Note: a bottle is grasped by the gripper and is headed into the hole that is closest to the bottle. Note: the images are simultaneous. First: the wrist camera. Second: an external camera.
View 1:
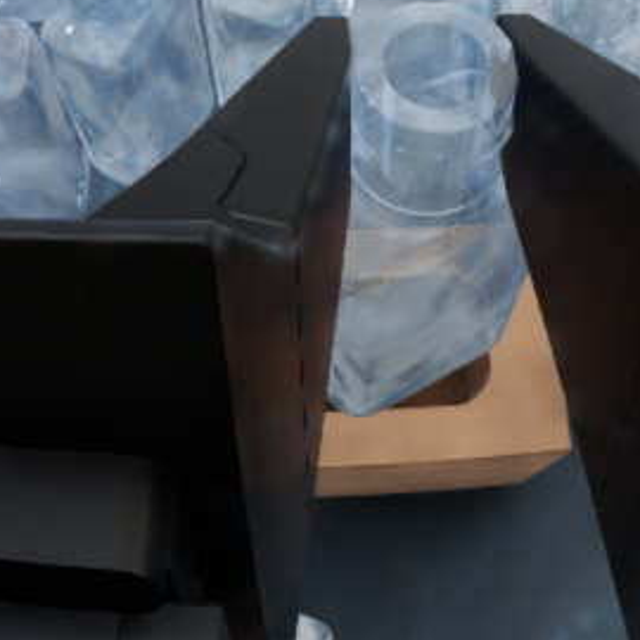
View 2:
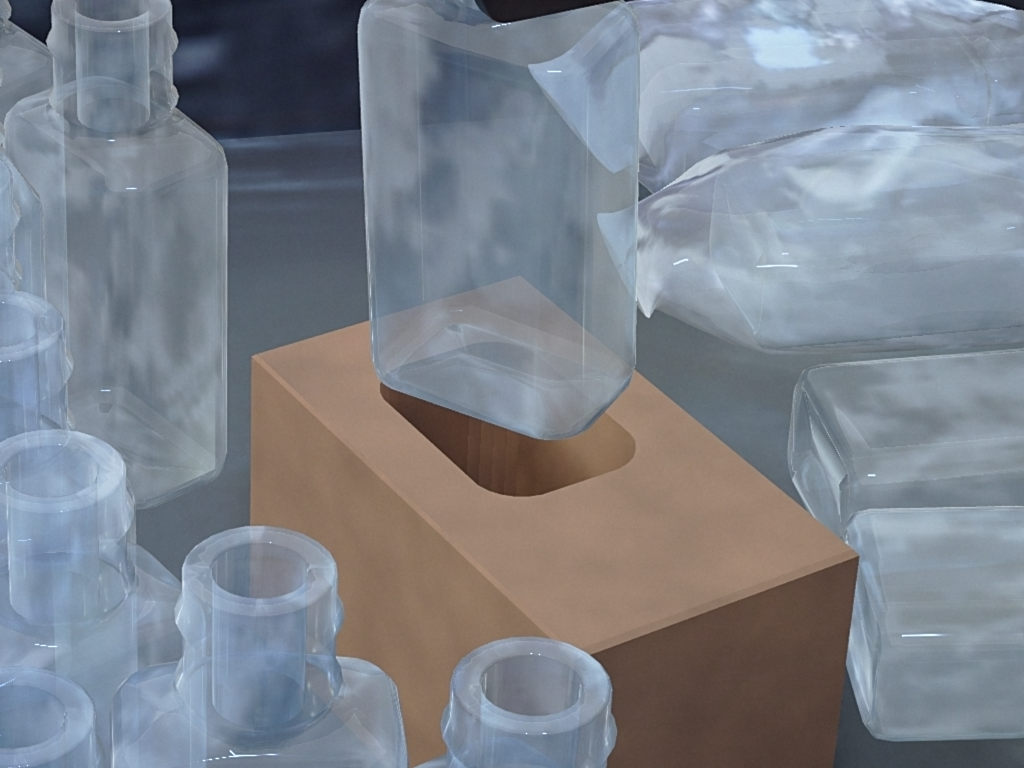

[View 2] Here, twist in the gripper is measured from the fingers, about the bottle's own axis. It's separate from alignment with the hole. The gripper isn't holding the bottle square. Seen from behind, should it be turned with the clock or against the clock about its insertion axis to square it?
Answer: It should be turned with the clock.

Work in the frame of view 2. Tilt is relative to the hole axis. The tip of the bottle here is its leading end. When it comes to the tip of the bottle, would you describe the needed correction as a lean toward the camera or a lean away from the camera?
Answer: Toward

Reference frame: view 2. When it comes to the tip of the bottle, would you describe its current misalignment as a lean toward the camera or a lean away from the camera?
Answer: Away

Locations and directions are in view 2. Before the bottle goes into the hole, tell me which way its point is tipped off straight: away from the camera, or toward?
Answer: Away

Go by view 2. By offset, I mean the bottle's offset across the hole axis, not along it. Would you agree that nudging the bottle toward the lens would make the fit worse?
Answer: No

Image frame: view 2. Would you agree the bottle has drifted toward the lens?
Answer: No

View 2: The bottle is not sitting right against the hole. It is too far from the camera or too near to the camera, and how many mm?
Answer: Too far from the camera, by 1 mm.

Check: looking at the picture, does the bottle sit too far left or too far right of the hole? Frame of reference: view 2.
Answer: Too far left

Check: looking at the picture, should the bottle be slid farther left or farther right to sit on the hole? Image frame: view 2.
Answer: Farther right

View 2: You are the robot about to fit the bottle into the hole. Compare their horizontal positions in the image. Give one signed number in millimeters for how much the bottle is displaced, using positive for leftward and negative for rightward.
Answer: +1 mm

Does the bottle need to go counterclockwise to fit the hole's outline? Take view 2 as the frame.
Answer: No

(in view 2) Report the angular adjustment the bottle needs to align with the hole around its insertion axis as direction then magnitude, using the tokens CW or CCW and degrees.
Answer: CW 26

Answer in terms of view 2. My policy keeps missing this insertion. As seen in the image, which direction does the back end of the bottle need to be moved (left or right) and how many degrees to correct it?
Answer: Right, 3 degrees

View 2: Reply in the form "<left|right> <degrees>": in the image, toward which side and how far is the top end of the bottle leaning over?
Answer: left 3

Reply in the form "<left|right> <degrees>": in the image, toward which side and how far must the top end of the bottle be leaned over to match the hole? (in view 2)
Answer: right 3
